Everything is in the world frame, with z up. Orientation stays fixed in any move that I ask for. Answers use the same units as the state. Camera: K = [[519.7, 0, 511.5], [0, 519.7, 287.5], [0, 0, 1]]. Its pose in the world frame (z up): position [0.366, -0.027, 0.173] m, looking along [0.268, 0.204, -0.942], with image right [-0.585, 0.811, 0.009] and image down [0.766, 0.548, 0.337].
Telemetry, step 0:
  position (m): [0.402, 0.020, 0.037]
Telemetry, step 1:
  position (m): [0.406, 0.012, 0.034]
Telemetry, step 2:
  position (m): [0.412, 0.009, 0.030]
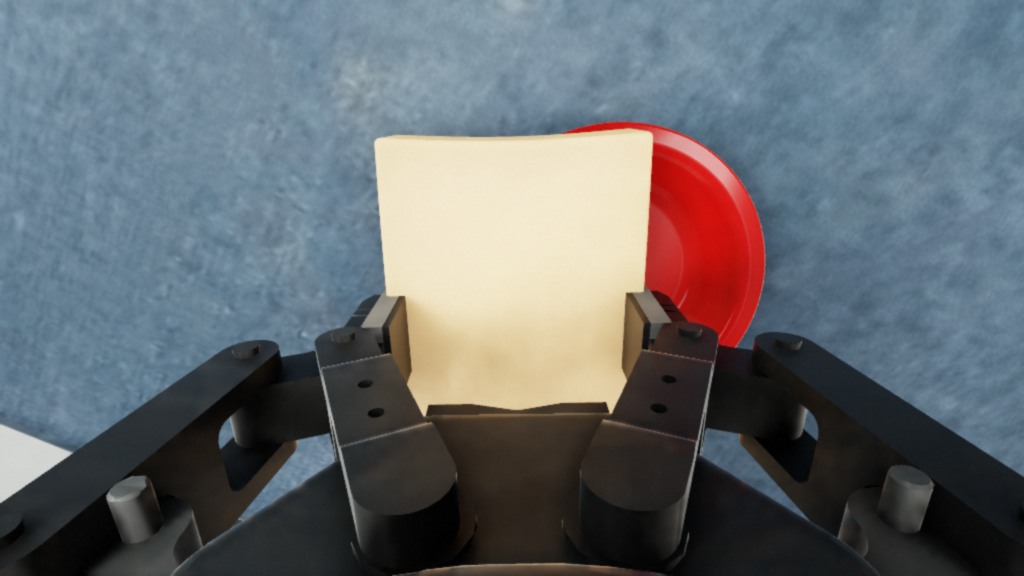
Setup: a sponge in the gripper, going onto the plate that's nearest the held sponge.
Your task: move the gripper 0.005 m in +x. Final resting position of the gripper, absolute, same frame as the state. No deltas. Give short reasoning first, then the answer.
Now at [0.412, 0.009, 0.030]
Move by [0.005, 0.000, 0.000]
x: 0.412 + 0.005 = 0.417
y: 0.009 + 0.000 = 0.009
z: 0.030 + 0.000 = 0.030
=> [0.417, 0.009, 0.030]

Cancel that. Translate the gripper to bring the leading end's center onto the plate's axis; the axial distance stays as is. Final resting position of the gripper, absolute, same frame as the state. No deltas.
[0.390, 0.031, 0.030]
